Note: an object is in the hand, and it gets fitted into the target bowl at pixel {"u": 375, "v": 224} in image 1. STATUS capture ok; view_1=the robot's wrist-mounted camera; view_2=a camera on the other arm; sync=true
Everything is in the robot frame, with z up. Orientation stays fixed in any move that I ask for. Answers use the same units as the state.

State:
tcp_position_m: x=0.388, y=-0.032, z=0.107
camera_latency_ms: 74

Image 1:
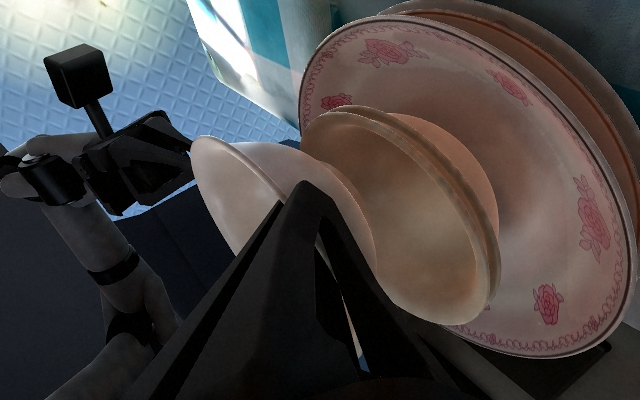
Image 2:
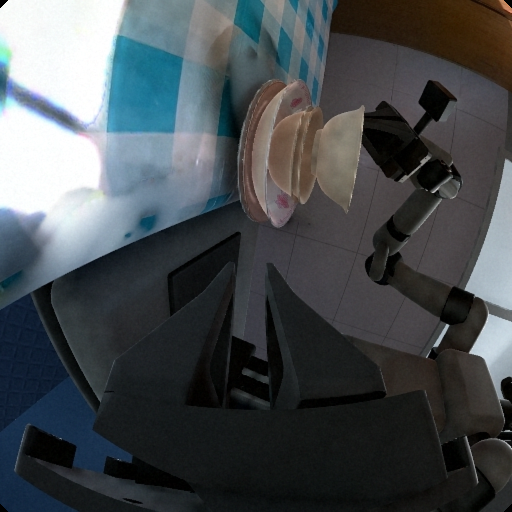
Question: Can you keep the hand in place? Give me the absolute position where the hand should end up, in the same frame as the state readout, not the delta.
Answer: x=0.388, y=-0.032, z=0.107
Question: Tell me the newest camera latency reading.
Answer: 74 ms
